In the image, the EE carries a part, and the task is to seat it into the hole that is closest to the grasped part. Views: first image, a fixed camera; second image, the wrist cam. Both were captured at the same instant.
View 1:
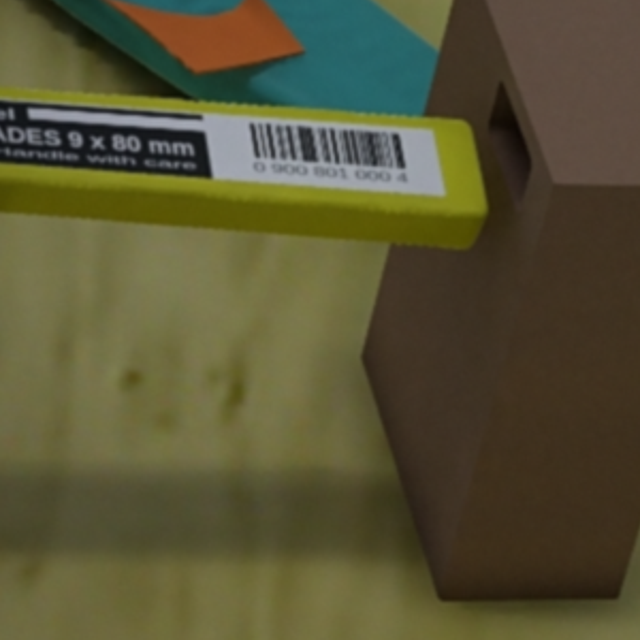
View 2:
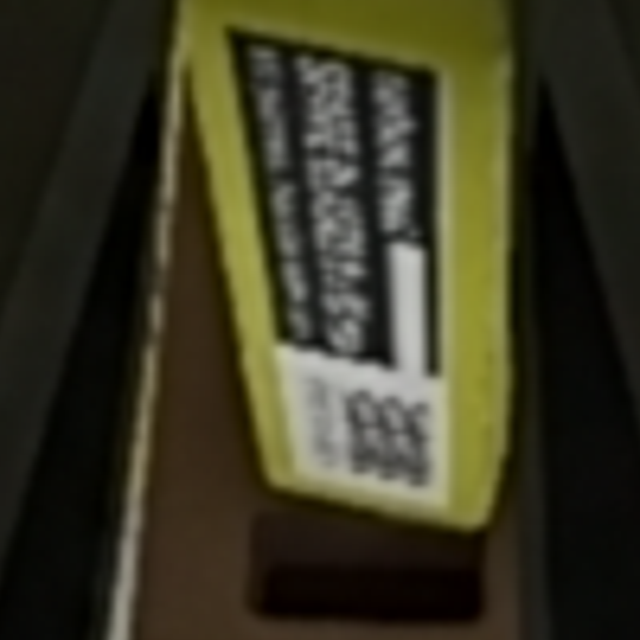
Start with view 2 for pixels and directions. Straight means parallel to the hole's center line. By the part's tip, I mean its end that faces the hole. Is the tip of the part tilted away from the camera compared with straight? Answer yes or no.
yes
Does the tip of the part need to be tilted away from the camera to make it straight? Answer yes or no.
no
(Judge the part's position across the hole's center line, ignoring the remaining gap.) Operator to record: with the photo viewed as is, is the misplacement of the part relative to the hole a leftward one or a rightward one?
Rightward
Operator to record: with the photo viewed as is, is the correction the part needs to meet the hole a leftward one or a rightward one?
Leftward
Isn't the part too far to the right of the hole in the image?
Yes
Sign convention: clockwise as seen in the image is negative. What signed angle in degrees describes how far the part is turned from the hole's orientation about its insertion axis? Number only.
-11.5
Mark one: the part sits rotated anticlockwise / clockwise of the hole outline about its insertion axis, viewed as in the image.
clockwise
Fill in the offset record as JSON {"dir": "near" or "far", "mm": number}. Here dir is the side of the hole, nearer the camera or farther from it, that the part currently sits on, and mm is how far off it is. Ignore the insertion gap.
{"dir": "far", "mm": 7.6}
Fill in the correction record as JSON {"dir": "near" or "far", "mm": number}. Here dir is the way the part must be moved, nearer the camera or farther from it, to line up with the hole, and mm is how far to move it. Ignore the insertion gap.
{"dir": "near", "mm": 7.6}
